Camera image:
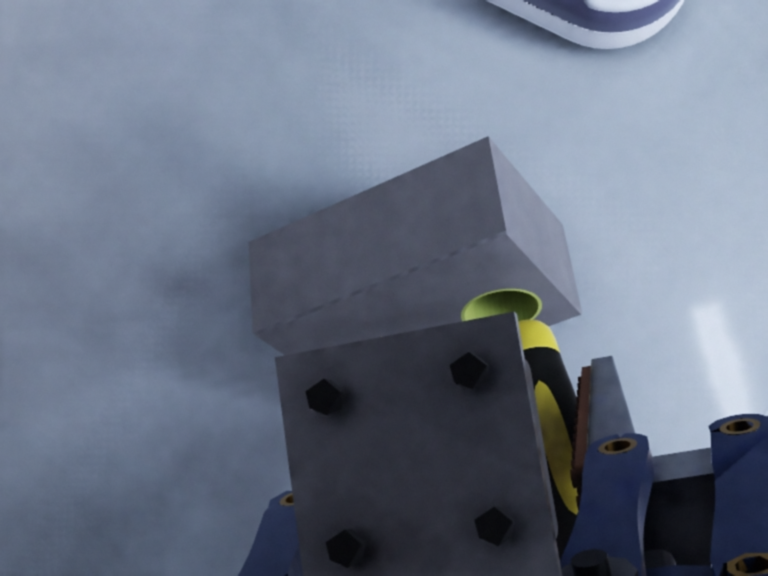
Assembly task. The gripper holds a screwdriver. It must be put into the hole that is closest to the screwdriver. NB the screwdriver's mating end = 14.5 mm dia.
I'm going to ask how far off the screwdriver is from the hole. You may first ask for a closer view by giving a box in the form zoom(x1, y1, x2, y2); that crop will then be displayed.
zoom(310, 166, 720, 576)
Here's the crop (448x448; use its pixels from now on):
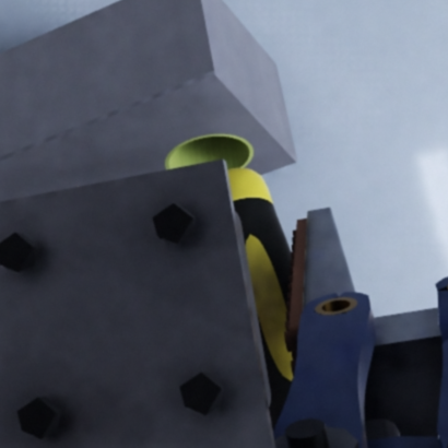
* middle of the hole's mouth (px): (209, 158)
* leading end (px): (230, 177)
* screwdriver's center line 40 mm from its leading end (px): (279, 352)
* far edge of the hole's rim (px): (213, 178)
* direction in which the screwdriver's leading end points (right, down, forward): [-0.16, -0.81, 0.56]
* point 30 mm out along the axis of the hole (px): (231, 283)
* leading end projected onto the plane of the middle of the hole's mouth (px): (224, 140)
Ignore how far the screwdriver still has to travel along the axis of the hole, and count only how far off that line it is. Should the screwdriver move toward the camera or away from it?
away
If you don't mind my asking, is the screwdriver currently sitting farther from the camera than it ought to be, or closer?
closer
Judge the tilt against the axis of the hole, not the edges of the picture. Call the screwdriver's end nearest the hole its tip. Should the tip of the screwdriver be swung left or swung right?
It should be swung right.
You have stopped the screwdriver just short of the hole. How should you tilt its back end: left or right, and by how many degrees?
Left, 4°
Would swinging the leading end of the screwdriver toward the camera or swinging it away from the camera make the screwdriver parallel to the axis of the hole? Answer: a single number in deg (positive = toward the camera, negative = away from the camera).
+1
